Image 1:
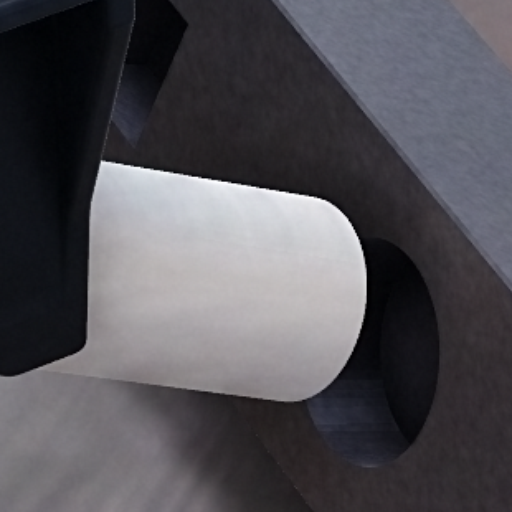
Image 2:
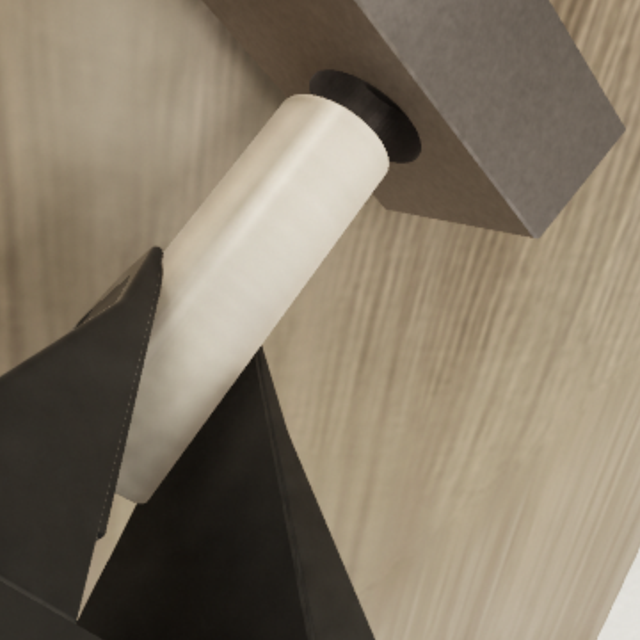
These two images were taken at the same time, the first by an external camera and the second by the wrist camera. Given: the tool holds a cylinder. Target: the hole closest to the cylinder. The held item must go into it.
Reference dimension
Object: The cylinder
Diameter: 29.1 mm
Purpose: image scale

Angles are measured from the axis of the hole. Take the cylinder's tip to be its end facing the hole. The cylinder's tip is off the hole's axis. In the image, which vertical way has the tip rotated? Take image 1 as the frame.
Down
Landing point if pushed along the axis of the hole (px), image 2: [363, 102]
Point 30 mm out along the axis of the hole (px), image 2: [286, 209]
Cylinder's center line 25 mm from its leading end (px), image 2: [270, 220]

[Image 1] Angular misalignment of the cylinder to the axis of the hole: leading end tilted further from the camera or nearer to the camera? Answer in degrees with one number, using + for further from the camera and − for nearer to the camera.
4

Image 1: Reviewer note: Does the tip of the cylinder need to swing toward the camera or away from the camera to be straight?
The tip needs to swing 4° toward the camera.

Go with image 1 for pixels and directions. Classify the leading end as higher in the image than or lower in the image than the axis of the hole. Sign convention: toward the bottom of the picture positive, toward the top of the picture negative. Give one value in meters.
-0.0074

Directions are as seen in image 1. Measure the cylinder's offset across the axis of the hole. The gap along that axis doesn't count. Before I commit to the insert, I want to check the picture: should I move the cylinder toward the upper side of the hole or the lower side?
Move it toward the lower side in the picture.
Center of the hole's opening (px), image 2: [362, 118]
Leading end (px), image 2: [332, 139]
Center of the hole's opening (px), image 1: [367, 351]
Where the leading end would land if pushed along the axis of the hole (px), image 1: [364, 299]
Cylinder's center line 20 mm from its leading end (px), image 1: [189, 283]
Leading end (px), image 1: [298, 299]
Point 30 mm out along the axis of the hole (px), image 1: [196, 352]
